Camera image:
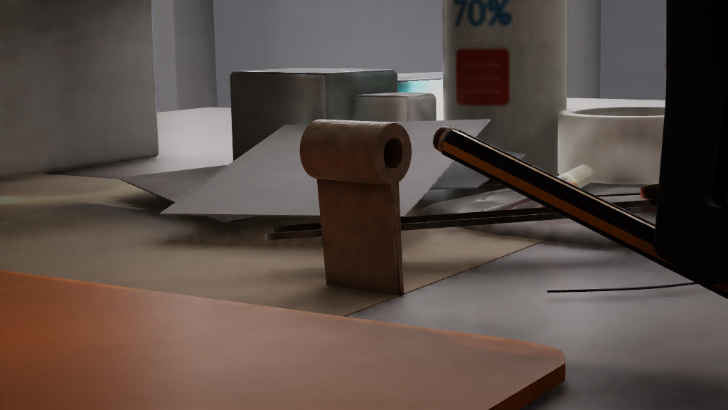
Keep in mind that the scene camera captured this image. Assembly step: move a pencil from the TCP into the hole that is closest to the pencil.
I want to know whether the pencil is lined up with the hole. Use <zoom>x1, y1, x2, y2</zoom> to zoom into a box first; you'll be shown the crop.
<zoom>330, 0, 530, 200</zoom>
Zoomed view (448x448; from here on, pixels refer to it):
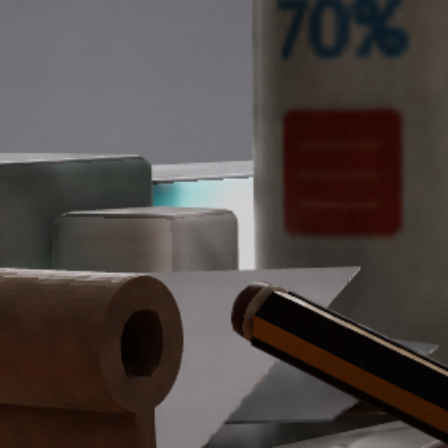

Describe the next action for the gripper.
Swing the pencil's rear end 19° up in the image, pivoting on its leading end. Move the pencil 0.005 m down in the image and 0.001 m towards the camera. Then slide it straight in.

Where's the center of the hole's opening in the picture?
[142, 344]

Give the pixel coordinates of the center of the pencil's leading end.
[244, 304]

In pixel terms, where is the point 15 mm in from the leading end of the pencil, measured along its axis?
[349, 356]

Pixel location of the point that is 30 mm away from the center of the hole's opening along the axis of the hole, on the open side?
[370, 358]

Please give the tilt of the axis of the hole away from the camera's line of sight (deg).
52

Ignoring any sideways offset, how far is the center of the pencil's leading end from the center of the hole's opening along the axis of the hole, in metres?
0.013 m

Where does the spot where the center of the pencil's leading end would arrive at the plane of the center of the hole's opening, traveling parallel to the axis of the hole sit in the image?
[148, 300]
